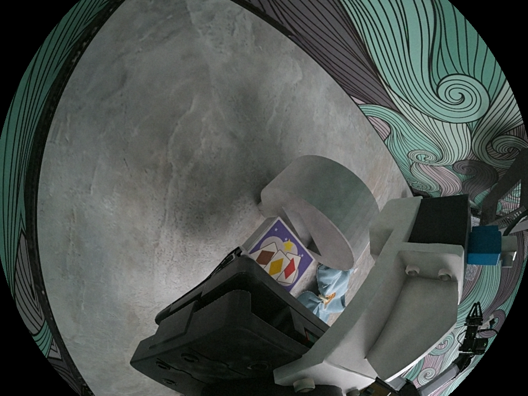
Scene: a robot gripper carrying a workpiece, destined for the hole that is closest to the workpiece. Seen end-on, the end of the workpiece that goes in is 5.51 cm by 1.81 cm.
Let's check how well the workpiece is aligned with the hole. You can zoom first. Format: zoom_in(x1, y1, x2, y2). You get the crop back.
zoom_in(250, 170, 350, 270)
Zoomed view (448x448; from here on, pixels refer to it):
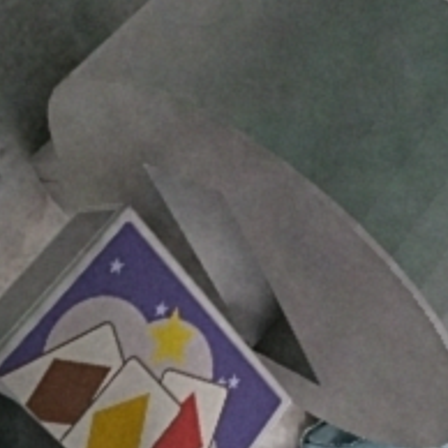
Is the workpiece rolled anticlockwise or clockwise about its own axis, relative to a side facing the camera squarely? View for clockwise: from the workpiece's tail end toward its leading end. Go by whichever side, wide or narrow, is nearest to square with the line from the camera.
clockwise
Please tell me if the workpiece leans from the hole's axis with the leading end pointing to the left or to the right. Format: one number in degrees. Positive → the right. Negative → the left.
-4
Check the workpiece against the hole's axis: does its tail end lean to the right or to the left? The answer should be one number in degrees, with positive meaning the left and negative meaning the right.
-4
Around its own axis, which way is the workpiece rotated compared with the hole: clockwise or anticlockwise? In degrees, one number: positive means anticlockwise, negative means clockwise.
19
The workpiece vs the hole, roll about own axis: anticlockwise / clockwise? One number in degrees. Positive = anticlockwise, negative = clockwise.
19
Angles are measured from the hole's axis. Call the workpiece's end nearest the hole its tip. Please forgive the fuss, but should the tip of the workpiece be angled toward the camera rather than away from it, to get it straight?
Yes
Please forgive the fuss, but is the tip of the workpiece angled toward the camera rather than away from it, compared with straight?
No
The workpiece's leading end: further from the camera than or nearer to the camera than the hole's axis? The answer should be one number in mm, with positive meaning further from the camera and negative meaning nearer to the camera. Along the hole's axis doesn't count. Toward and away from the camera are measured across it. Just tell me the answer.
14.1
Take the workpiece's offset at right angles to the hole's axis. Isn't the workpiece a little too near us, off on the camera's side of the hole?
No
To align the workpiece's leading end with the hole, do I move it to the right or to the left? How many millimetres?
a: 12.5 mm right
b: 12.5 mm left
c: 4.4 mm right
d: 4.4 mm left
c
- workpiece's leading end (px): (191, 304)
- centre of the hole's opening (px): (240, 284)
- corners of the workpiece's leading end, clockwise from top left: (81, 204), (129, 199), (295, 397), (239, 386)
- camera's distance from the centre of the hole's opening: 15.1 cm
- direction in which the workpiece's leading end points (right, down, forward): [0.64, -0.65, 0.41]
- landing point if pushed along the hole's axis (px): (207, 286)
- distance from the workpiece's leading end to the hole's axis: 14.8 mm
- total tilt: 7°
